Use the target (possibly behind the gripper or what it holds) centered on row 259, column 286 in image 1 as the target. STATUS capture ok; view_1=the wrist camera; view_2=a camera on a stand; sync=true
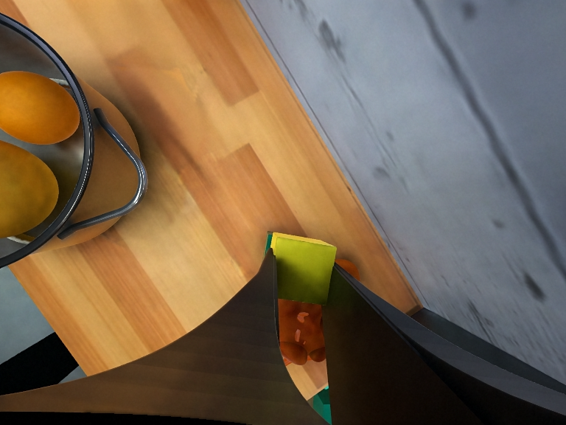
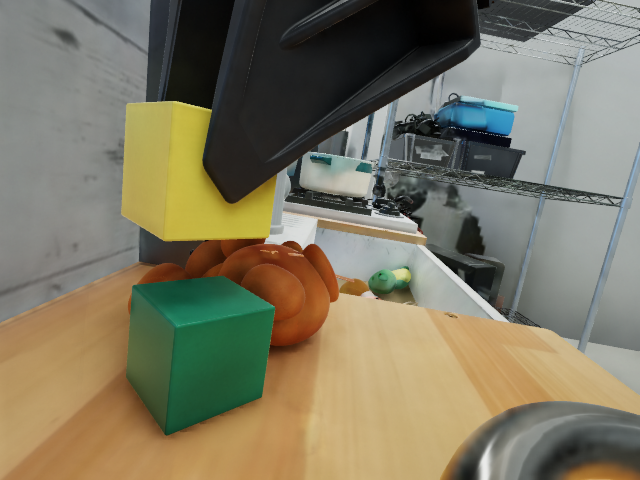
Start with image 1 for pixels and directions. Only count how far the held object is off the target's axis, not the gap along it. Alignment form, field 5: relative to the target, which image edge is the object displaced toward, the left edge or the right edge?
Right edge

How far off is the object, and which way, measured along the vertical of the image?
4 mm toward the top

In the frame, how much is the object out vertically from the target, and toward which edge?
4 mm, toward the top edge
